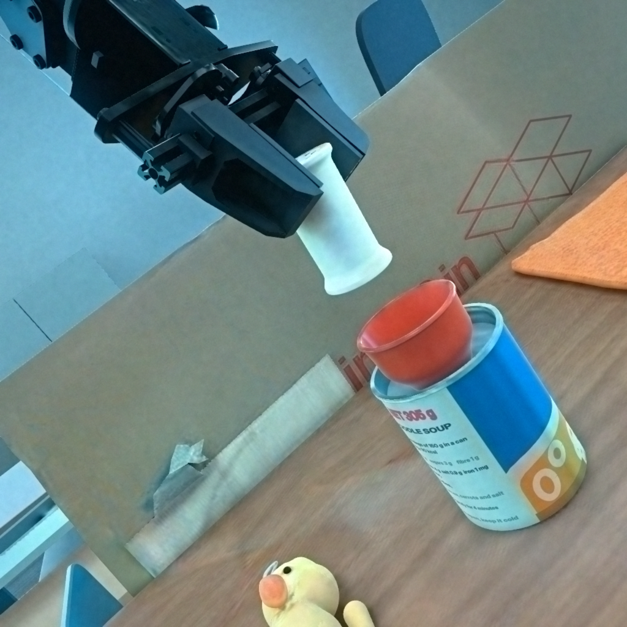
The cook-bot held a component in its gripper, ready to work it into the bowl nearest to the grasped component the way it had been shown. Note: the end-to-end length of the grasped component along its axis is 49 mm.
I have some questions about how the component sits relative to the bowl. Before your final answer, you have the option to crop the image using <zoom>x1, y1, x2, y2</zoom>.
<zoom>240, 160, 550, 470</zoom>
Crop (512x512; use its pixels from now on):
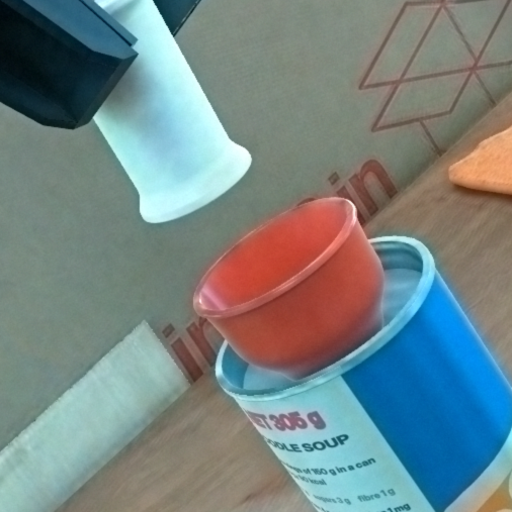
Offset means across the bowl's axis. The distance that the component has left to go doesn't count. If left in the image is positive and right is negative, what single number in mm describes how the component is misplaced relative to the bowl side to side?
+5.5 mm
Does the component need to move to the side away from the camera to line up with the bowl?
Yes
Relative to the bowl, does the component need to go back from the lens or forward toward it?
Back from the lens, 5.8 mm.
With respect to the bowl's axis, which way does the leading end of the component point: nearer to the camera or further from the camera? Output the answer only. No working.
Further
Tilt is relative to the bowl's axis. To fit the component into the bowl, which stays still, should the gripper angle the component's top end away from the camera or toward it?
Angle the top end 4 degrees away from the camera.
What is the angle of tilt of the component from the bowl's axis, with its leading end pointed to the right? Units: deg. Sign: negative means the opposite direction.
-4
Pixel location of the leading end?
(196, 187)
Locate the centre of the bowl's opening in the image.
(270, 253)
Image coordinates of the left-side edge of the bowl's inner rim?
(199, 301)
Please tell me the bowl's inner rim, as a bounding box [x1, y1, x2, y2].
[199, 201, 344, 307]
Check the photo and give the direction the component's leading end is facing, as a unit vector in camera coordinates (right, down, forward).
[0.51, 0.80, 0.33]
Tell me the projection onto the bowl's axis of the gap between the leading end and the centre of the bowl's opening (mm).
26.1 mm
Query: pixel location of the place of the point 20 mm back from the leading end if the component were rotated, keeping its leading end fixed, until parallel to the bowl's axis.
(148, 119)
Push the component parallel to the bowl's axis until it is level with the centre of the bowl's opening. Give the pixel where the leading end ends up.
(256, 272)
